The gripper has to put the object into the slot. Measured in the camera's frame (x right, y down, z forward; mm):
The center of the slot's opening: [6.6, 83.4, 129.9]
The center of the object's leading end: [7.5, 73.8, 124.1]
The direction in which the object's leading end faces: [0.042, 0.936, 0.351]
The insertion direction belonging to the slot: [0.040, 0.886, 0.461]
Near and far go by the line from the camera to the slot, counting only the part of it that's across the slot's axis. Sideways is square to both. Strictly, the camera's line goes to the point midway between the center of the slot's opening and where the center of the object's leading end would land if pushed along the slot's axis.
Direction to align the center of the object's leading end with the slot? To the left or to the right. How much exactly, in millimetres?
left, 1.3 mm

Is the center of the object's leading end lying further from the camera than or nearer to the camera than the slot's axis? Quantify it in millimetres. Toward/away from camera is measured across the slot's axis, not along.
nearer, 0.7 mm

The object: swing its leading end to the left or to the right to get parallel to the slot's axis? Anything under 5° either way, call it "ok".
ok

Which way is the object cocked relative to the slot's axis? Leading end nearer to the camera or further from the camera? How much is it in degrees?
nearer, 7°
